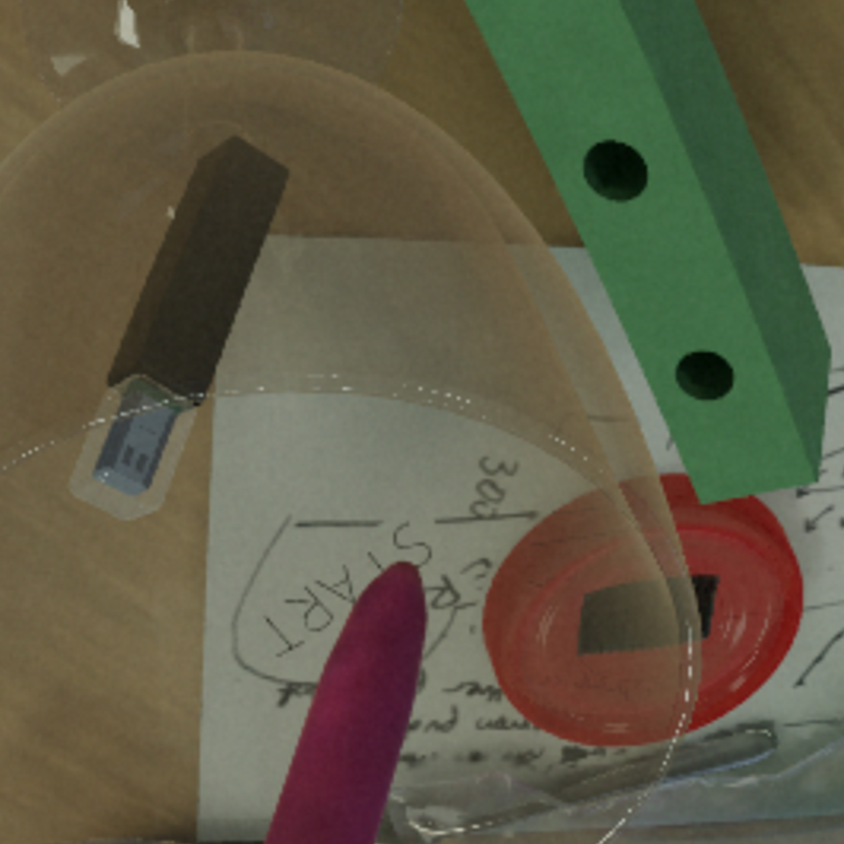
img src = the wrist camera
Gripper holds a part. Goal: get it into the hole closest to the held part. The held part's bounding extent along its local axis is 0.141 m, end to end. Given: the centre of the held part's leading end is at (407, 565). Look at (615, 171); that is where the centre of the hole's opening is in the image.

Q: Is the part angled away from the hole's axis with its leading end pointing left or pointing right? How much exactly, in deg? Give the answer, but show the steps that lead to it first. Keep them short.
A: Leading end at (407, 565)
30 mm back along its center line: (338, 790)
If it were straight, that would be at (316, 776)
The difference has a component of 25.7 px right
At about 10.61 px/mm, that's 25.7 / 10.61 = 2.4 mm
Its tail end leans asin(2.4 / 30) = 5° that way, so its leading end points left
So: Left, 5 degrees
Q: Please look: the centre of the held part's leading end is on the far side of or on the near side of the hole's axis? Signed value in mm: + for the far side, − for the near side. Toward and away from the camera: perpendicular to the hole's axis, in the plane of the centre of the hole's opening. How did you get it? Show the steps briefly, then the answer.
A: Leading end at (407, 565), hole at (615, 171)
Gap along the axis ≈ 112.0 mm
Pushed straight in, it lands at (594, 126)
Its miss has a component of 33.9 px to the near side
Scale that way ≈ 5.14 px/mm
Offset = 33.9 / 5.14 = 6.6 mm
So: -6.6
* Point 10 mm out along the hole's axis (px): (605, 197)
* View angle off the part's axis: 48 degrees
